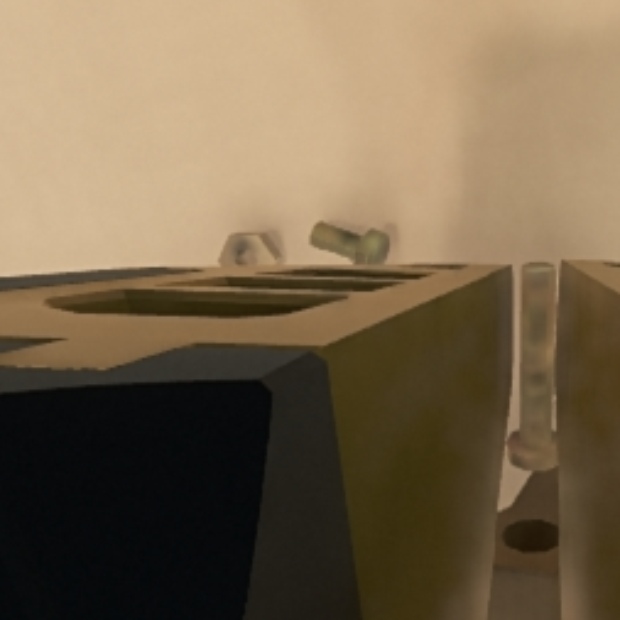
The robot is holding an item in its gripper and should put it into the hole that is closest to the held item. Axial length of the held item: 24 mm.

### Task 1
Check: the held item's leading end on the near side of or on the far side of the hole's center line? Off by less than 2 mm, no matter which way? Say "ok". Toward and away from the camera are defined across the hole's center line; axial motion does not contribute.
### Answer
ok

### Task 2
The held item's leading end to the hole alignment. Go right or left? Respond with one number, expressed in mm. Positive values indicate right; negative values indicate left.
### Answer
-0.1

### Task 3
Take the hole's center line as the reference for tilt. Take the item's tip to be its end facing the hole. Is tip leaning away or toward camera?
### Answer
away

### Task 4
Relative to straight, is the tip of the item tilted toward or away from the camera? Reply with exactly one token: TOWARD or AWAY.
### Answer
AWAY
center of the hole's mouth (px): (532, 535)
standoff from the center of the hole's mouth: 10.2 mm
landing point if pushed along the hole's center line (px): (533, 532)
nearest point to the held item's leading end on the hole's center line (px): (534, 458)
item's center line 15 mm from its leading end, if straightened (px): (538, 333)
